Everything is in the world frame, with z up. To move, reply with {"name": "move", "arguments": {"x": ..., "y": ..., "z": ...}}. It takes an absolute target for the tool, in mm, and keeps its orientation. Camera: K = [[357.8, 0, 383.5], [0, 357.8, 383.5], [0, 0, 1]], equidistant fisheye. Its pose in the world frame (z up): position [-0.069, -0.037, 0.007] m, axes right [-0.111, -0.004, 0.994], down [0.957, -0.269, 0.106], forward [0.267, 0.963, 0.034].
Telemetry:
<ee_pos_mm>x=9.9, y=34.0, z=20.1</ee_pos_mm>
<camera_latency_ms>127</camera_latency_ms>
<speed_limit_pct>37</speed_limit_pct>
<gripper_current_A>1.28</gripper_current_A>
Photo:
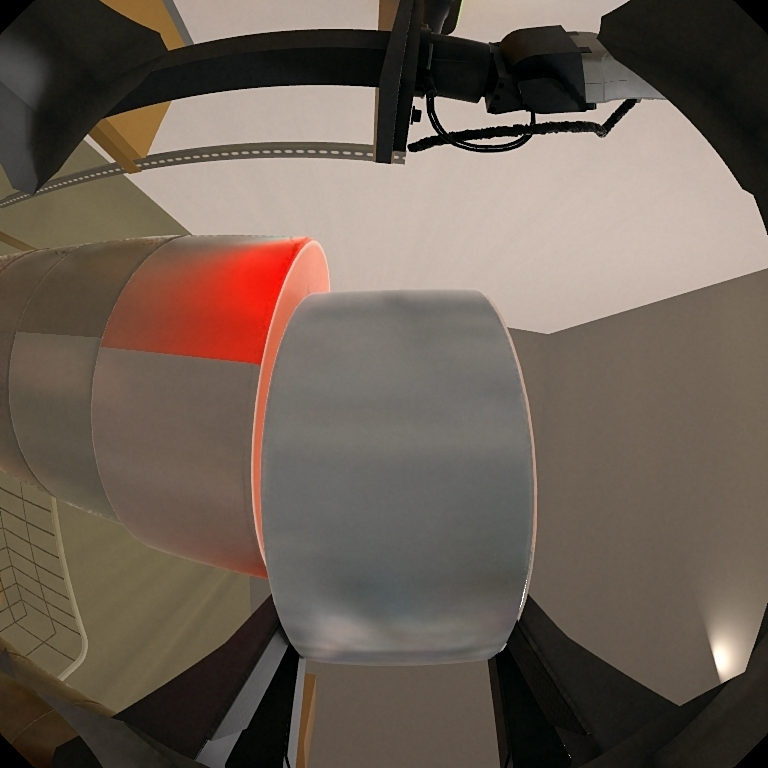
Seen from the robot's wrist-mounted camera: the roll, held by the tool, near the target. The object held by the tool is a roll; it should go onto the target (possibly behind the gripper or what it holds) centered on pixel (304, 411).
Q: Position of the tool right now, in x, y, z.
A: x=9.9, y=34.0, z=20.1
